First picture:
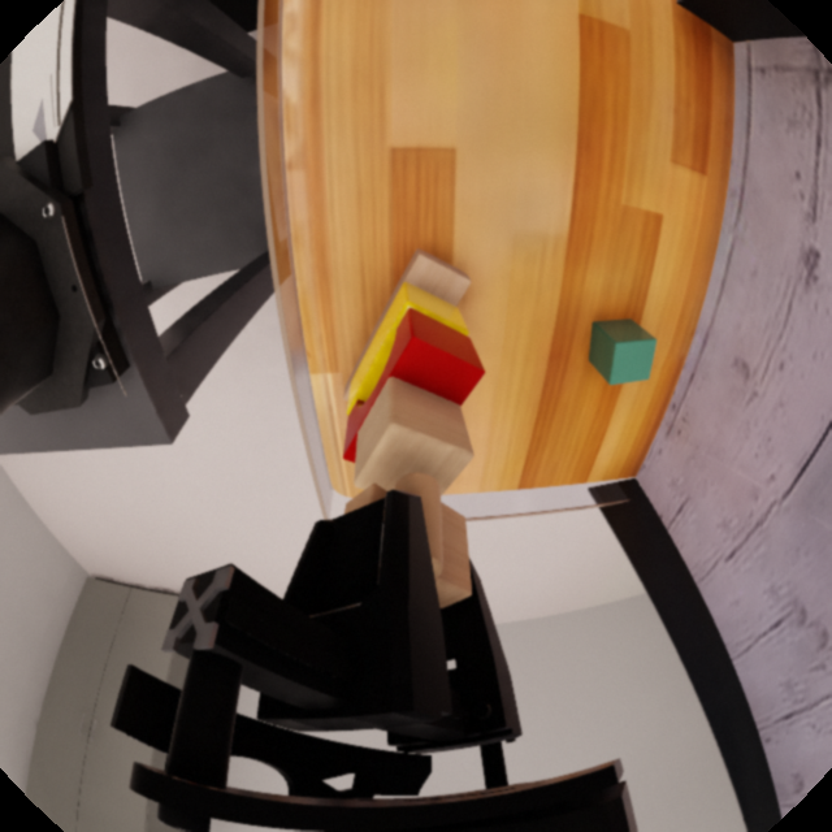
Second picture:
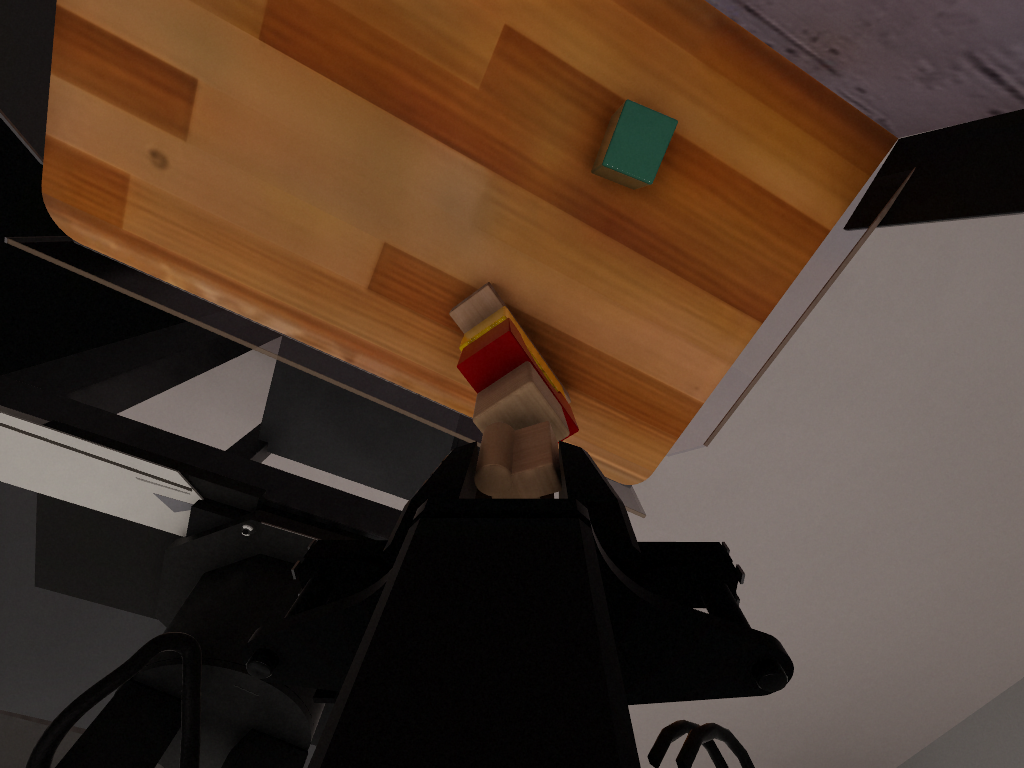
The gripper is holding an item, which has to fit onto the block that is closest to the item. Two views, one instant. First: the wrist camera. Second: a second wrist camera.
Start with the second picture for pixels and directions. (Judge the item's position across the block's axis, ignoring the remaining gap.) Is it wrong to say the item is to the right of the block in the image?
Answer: Yes
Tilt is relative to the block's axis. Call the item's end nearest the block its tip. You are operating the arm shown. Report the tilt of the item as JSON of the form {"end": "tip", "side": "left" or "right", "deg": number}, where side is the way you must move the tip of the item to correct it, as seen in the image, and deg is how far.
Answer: {"end": "tip", "side": "left", "deg": 3.1}
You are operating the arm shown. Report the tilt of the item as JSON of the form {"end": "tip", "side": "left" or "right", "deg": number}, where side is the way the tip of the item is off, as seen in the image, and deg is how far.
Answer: {"end": "tip", "side": "right", "deg": 3.1}
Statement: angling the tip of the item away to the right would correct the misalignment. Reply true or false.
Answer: false
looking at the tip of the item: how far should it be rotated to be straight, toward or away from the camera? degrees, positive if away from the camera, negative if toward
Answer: +3.6°
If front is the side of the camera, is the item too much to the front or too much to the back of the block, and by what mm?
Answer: Too much to the back, 2.3 mm.
